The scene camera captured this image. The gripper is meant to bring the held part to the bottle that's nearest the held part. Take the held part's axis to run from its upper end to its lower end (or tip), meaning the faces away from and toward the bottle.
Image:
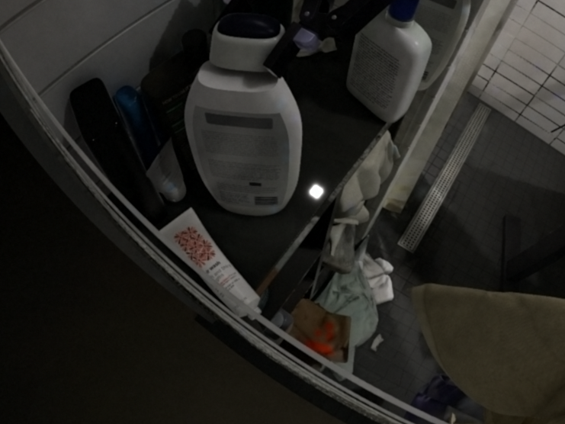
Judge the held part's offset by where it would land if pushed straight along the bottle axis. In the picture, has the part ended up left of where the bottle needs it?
No

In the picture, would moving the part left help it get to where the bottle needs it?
Yes

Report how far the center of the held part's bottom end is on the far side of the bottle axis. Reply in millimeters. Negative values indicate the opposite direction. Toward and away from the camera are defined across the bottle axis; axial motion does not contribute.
11.9

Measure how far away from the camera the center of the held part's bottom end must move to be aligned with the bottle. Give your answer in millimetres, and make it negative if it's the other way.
-11.9

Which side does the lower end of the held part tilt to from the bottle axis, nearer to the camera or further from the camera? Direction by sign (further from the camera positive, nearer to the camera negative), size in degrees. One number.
-3

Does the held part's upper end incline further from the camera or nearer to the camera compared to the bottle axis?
Further

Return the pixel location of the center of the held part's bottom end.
(249, 56)

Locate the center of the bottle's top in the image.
(238, 74)

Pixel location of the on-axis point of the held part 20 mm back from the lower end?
(248, 34)

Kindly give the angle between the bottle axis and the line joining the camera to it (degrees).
44

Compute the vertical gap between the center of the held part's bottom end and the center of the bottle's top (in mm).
5.9

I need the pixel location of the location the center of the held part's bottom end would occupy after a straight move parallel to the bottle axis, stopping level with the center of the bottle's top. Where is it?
(249, 61)
